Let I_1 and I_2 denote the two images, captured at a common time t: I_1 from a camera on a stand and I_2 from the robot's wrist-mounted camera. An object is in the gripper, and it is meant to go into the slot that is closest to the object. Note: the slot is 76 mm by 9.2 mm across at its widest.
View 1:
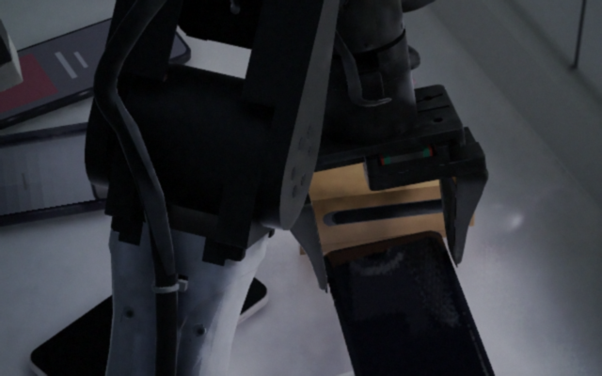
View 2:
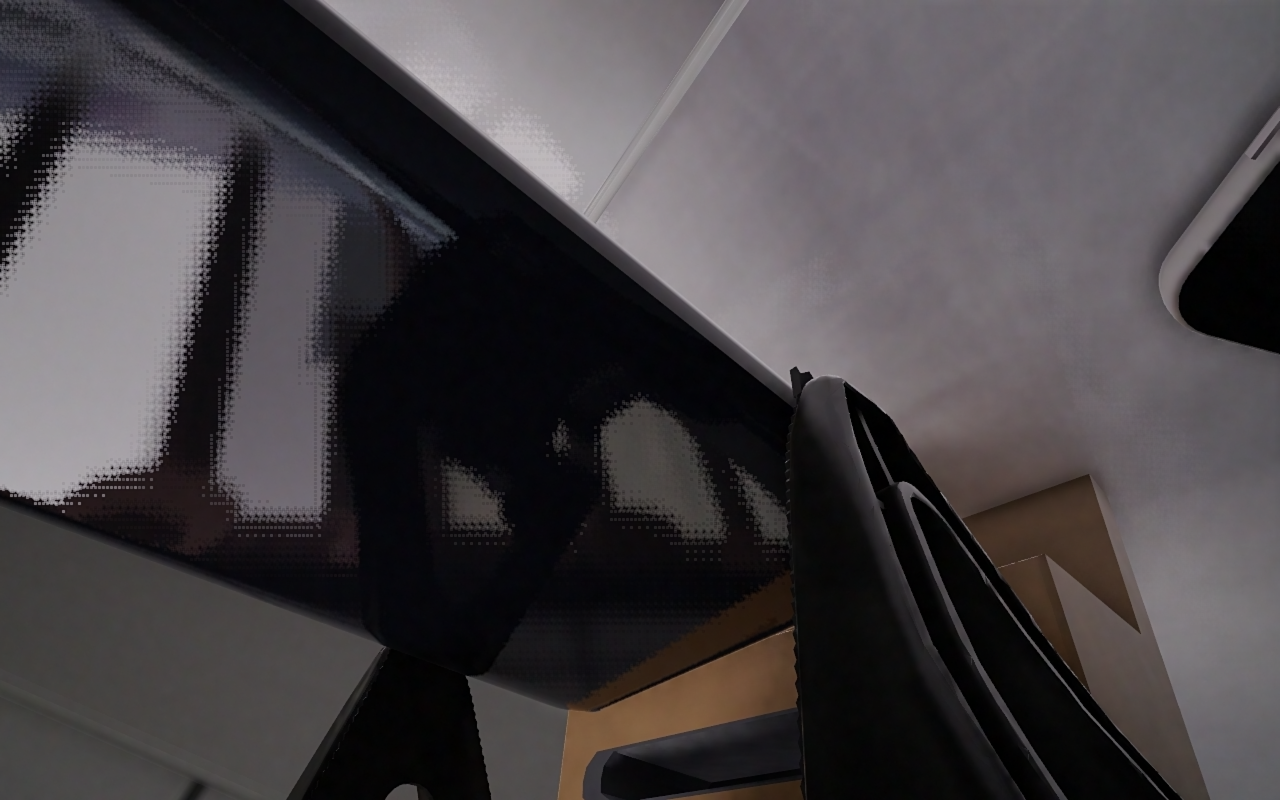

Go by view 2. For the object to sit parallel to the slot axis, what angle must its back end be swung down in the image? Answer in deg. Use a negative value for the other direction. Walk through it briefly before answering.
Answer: Leading end at [738, 635]
50 mm back along its center line: [465, 496]
If it were straight, that would be at [462, 502]
The difference has a component of 7.1 px up in the image
At about 8.6 px/mm, that's 7.1 / 8.6 = 0.8 mm
Its back end leans asin(0.8 / 50) = 1° that way, so its leading end points down in the image
Final answer: 1
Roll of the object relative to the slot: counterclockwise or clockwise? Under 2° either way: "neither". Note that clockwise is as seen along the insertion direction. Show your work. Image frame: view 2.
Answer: Across its leading end, its midline runs from [736, 615] to [740, 655]
Matched to the slot, that would run from [737, 615] to [738, 656]
So it's rolled about 6° counterclockwise
Final answer: Counterclockwise
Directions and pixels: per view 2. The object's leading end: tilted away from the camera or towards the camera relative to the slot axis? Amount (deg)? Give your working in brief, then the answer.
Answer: Leading end at [738, 635]
50 mm back along its center line: [465, 496]
If it were straight, that would be at [462, 502]
The difference has a component of 0.6 px towards the camera
At about 3.29 px/mm, that's 0.6 / 3.29 = 0.2 mm
Its back end leans asin(0.2 / 50) = 0° that way
Final answer: 0°
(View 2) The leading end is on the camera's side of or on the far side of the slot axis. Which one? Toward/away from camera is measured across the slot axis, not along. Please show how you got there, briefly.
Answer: View 2: leading end at [738, 635], slot at [752, 750]
View 1: leading end at [379, 243], slot at [392, 211]
Let g be the gap along the axis, d the offset away from view 2's camera, and s the offset downward in view 2
s ≈ -15.2 mm
In view 2 it looks 6.2 mm out along the axis: 0.66 g + 0.75 d + 0.07 s = 6.2
In view 1 it looks -14.1 mm across the axis (right is positive): 0.72 d + 0.69 s = -14.1
Solving: g = 16.7 mm, d = -5.0 mm
Final answer: Camera's side
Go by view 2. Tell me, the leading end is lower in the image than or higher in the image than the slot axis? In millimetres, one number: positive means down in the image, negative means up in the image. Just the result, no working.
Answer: -15.2
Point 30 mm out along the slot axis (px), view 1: [402, 237]
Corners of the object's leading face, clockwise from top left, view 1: [324, 250], [433, 227], [434, 236], [326, 259]
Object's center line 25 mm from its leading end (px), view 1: [387, 266]
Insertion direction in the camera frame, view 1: [-0.16, -0.52, 0.84]
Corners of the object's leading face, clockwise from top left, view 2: [592, 682], [933, 524], [948, 567], [591, 719]
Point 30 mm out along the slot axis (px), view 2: [617, 701]
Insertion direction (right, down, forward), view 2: [0.72, 0.48, 0.50]
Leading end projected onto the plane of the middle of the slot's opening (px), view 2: [804, 667]
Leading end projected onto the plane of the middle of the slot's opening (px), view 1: [374, 228]
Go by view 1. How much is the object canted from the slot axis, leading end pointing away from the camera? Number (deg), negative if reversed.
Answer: -1
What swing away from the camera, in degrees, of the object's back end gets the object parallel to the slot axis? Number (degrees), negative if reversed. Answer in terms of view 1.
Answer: -1
